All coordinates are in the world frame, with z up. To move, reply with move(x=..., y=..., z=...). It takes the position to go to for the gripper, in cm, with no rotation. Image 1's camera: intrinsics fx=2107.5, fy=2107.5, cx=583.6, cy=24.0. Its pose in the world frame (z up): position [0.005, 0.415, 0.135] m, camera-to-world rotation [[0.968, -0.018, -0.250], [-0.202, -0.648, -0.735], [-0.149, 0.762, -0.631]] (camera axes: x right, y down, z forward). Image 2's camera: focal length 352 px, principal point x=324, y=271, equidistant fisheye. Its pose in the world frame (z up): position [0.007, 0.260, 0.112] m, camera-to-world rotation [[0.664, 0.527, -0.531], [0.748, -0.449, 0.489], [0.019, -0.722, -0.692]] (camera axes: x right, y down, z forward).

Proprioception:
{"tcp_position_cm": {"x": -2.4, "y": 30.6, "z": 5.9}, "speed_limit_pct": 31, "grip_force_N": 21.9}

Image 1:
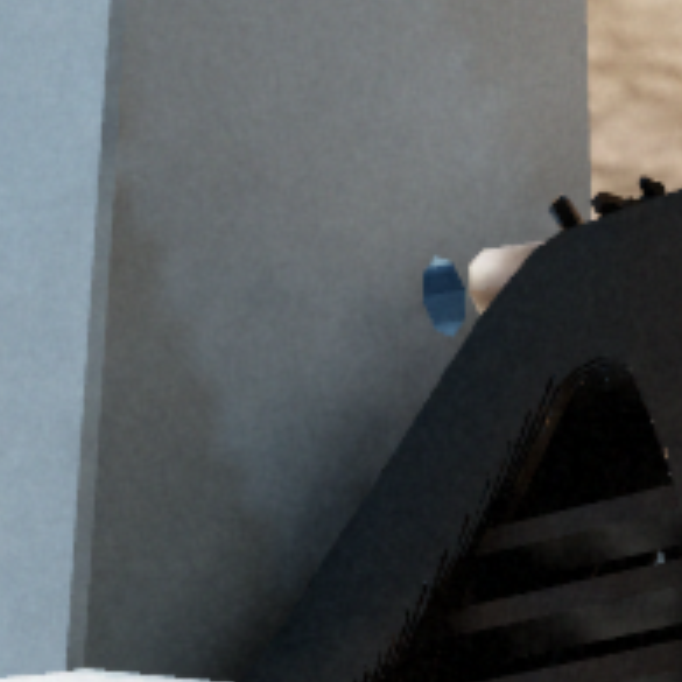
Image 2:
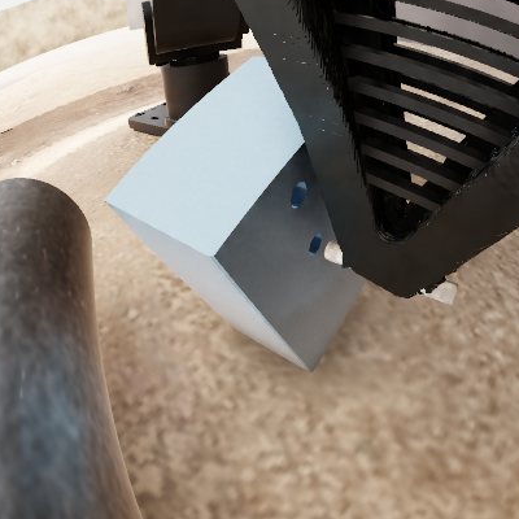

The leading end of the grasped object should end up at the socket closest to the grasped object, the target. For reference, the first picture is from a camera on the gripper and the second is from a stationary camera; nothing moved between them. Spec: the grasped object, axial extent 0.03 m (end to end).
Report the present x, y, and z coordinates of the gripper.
{"x": -2.4, "y": 30.6, "z": 5.9}
